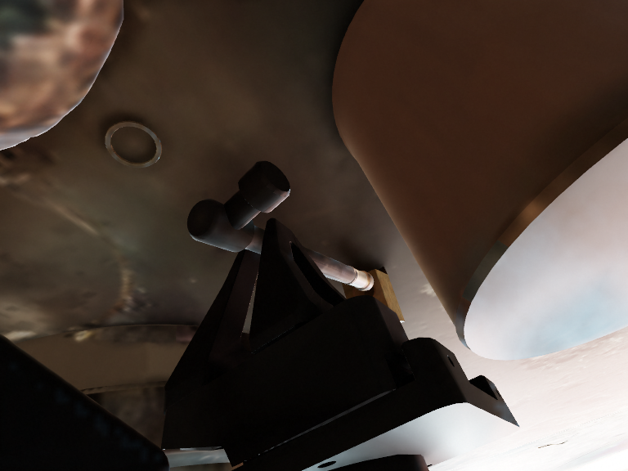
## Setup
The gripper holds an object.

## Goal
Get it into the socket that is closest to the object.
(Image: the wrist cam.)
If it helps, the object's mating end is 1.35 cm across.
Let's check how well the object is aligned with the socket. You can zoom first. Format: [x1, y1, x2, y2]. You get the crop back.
[310, 250, 410, 350]
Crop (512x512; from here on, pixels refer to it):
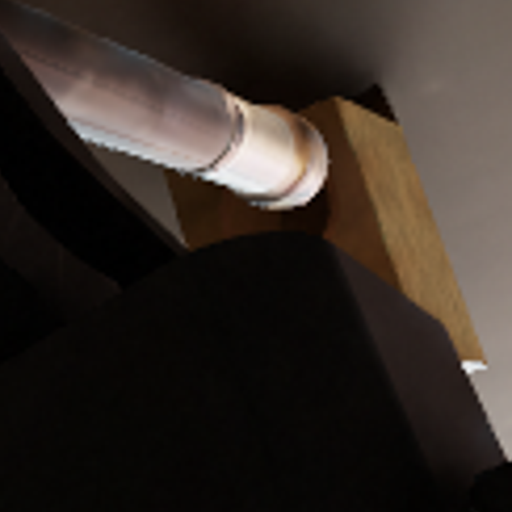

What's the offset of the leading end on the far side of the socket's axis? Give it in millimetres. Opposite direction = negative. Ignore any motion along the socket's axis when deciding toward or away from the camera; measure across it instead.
-3

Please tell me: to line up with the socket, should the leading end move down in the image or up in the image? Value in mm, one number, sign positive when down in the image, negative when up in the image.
7

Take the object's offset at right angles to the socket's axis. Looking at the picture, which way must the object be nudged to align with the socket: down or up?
Down

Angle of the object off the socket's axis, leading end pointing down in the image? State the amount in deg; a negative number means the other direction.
1

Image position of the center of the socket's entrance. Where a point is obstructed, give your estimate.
(278, 209)

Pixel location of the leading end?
(286, 163)

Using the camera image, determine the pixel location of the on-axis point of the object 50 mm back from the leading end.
(124, 100)

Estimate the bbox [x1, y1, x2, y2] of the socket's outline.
[228, 155, 330, 265]

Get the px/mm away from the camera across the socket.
6.4

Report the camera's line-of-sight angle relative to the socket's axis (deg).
23°

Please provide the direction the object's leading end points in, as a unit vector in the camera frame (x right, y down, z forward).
[0.50, 0.26, 0.83]

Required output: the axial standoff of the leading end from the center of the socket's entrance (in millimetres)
10 mm

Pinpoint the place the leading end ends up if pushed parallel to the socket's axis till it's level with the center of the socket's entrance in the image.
(313, 172)

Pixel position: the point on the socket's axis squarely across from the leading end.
(251, 201)

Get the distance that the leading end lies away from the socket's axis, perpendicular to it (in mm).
7 mm

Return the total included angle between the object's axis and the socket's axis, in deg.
1°
